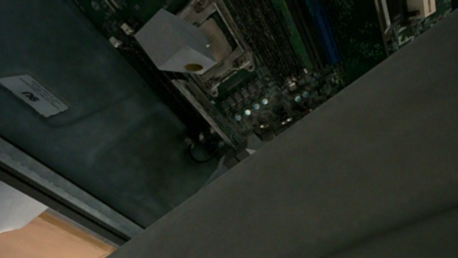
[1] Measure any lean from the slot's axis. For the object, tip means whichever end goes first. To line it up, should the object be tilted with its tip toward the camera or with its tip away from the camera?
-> Tilt it 4.0° with its tip toward the camera.

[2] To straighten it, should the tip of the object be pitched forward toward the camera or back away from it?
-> The tip should be pitched forward toward the camera.

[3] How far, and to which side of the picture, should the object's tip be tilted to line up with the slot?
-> 6.3° to the right

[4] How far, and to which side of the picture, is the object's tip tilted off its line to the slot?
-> 6.3° to the left

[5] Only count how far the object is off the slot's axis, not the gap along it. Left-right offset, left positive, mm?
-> 12.5 mm
